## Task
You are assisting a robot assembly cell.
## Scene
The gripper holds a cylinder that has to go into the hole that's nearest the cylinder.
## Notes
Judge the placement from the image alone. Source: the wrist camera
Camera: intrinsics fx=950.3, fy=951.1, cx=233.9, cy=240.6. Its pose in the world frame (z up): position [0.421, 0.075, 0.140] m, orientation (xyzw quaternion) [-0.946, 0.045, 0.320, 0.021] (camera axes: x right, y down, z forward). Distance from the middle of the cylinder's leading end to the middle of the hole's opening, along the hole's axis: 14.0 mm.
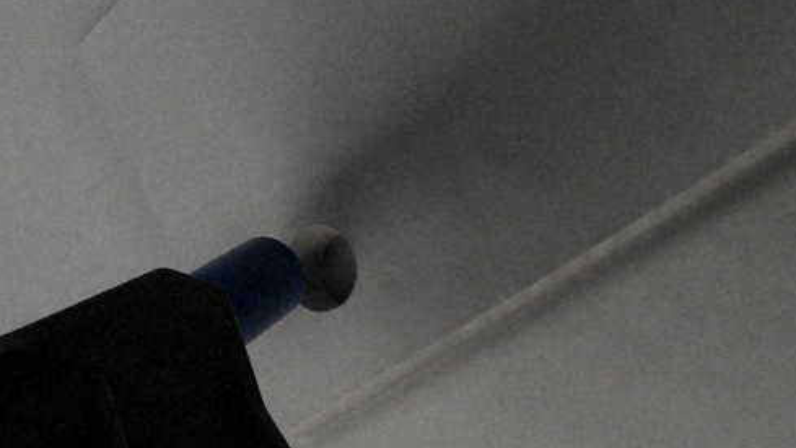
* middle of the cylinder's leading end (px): (268, 276)
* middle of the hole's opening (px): (318, 268)
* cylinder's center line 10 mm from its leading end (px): (241, 293)
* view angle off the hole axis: 32°
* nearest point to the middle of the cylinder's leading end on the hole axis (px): (278, 269)
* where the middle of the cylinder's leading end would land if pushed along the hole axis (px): (309, 274)
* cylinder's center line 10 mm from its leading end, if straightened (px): (235, 277)
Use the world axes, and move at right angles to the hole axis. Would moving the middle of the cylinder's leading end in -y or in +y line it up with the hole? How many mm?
+y, 1 mm
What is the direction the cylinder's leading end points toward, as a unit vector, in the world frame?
[-0.06, 0.30, -0.95]
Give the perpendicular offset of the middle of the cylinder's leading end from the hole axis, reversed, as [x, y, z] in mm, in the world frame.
[2.2, 1.0, 0.0]
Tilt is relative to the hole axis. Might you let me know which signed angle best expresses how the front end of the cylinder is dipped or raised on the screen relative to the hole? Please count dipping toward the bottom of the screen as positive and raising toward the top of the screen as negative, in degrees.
-17°
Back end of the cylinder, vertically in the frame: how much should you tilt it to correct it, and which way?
17°, up
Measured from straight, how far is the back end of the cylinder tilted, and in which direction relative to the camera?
4°, toward the camera
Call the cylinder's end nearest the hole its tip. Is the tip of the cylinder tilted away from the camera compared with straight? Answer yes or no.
yes
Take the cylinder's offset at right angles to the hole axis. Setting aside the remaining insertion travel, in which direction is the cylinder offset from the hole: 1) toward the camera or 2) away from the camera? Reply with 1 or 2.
2
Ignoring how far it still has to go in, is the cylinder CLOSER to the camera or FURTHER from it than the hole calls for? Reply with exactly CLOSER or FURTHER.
FURTHER
